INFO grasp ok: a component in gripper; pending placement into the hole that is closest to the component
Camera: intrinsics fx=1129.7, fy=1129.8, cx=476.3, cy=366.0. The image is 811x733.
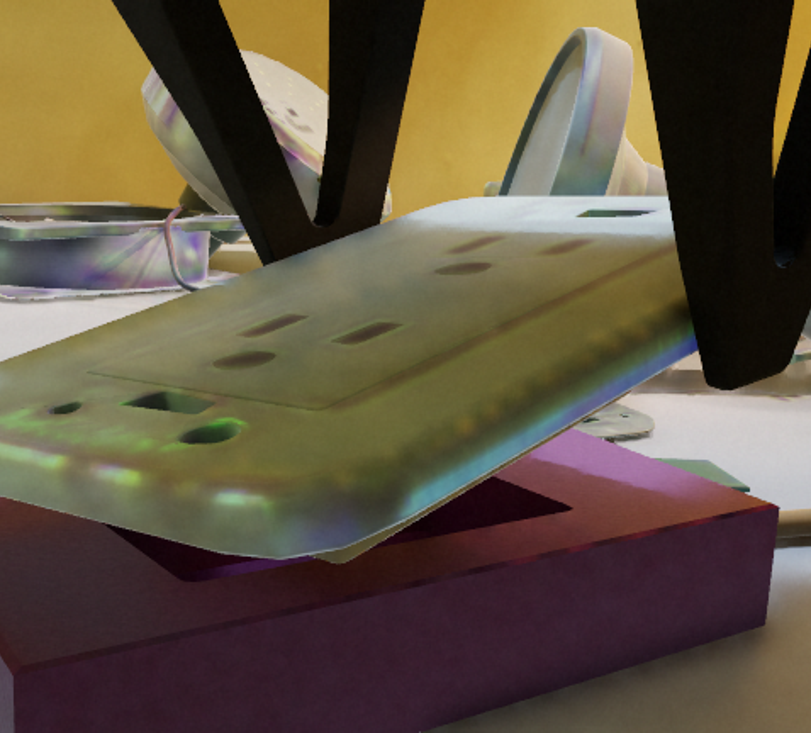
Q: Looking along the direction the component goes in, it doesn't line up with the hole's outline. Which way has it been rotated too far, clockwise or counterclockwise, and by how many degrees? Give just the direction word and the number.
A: counterclockwise 11
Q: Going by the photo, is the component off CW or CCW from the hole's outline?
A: It's off 11° CCW.
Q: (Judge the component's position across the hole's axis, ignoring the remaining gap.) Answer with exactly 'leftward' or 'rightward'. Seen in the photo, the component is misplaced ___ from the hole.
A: rightward
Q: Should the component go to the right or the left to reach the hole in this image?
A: The left
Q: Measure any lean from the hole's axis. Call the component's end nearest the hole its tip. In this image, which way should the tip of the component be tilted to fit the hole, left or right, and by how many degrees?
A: Left, 13 degrees
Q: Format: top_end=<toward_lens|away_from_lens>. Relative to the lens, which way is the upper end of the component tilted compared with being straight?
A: top_end=toward_lens
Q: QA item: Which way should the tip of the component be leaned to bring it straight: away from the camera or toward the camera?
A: The tip should be leaned 7° toward the camera.
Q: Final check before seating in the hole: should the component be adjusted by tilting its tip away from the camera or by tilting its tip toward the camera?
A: It should be adjusted by tilting its tip 7° toward the camera.
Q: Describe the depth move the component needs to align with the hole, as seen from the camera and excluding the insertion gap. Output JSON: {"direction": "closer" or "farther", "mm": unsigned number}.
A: {"direction": "farther", "mm": 5}
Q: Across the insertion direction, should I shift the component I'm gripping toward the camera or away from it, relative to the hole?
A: I should shift it away from the camera.
